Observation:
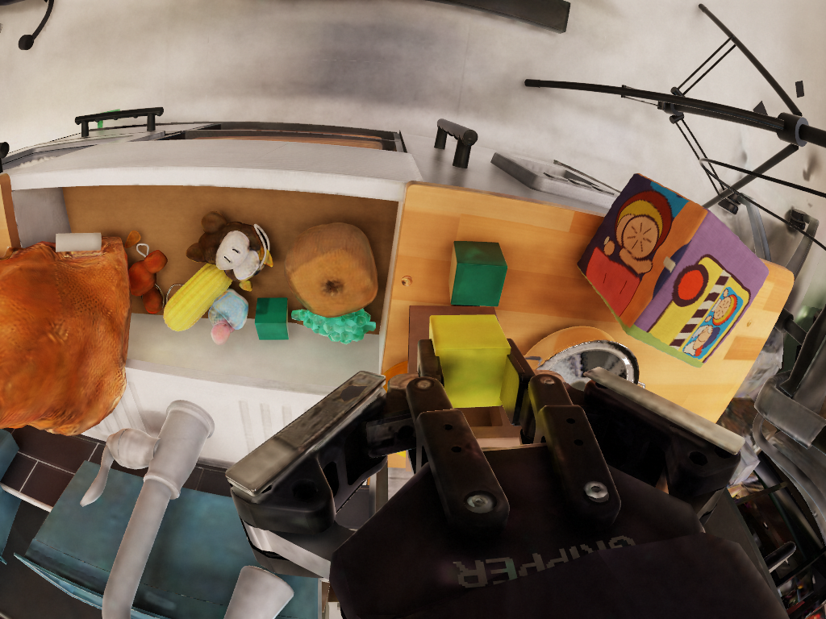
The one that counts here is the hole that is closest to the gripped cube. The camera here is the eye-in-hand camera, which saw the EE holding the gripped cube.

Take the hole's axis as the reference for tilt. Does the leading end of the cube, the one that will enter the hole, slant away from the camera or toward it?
toward
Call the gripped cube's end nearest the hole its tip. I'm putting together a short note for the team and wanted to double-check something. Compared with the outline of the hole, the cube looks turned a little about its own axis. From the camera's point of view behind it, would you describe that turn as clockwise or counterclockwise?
Counterclockwise
